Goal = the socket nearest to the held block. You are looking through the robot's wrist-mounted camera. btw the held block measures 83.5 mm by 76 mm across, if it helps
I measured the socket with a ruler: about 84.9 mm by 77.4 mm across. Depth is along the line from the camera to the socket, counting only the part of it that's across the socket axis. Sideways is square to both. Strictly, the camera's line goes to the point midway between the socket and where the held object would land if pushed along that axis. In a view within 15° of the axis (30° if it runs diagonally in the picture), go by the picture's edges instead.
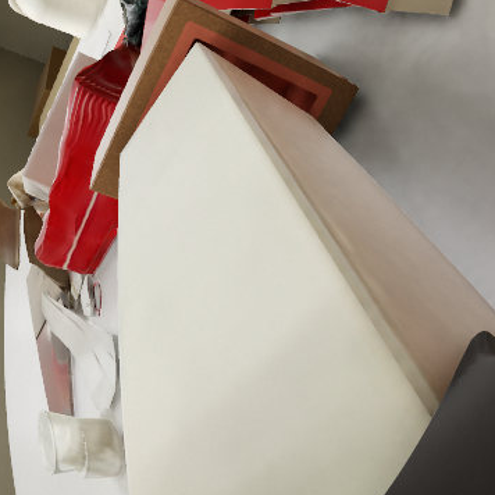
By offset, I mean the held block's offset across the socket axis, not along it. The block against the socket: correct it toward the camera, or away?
away

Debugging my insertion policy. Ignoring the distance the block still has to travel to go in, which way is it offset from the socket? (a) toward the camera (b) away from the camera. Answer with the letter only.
a

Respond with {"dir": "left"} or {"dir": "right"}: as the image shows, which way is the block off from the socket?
{"dir": "left"}

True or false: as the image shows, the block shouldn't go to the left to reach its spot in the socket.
True

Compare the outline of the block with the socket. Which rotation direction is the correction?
Counterclockwise

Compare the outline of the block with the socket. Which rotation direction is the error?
Clockwise
